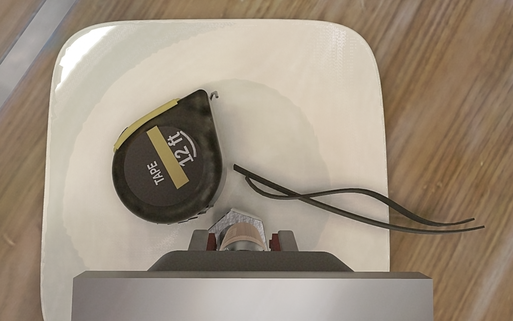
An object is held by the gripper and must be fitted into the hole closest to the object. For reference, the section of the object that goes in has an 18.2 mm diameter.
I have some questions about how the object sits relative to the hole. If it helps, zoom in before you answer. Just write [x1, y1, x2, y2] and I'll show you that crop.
[170, 210, 270, 310]
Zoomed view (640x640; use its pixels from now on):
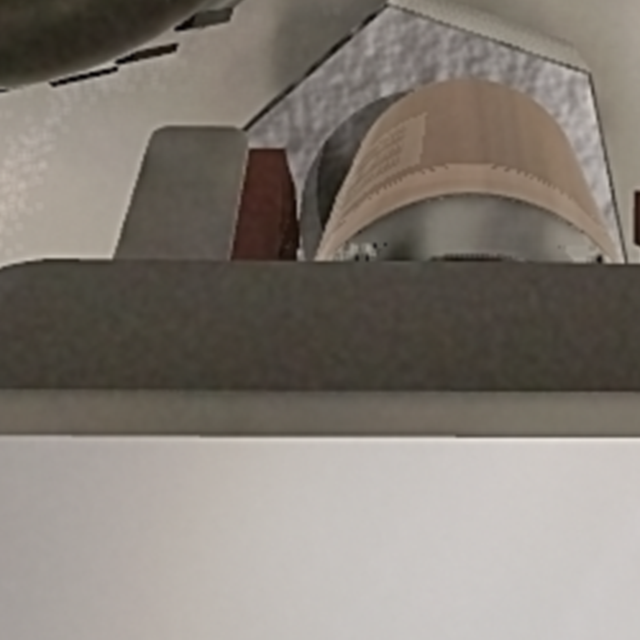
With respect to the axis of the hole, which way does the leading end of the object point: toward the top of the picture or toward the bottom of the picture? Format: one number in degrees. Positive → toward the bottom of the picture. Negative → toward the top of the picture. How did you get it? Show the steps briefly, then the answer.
Leading end at [465, 193]
20 mm back along its center line: [466, 239]
If it were straight, that would be at [463, 233]
The difference has a component of 6.2 px toward the bottom of the picture
At about 14.9 px/mm, that's 6.2 / 14.9 = 0.4 mm
Its tail end leans asin(0.4 / 20) = 1° that way, so its leading end points toward the top of the picture
Final answer: -1
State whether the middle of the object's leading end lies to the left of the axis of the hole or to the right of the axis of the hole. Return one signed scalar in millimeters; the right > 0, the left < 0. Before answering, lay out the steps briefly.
Leading end at [465, 193], hole at [427, 218]
Gap along the axis ≈ 9.2 mm
Pushed straight in, it lands at [466, 178]
Its miss has a component of 38.6 px to the right
Scale that way ≈ 12.21 px/mm
Offset = 38.6 / 12.21 = 3.2 mm
Final answer: 3.2
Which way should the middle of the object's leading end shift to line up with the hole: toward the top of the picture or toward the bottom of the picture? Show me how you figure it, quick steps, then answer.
Leading end at [465, 193], hole at [427, 218]
Gap along the axis ≈ 9.2 mm
Pushed straight in, it lands at [466, 178]
Its miss has a component of 39.6 px toward the top of the picture
Scale that way ≈ 12.43 px/mm
Offset = 39.6 / 12.43 = 3.2 mm
Final answer: Down
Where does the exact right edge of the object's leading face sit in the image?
[581, 193]
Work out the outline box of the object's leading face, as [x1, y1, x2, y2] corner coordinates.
[349, 77, 581, 311]
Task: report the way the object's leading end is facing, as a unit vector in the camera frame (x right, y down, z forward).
[-0.04, 0.08, 1.00]
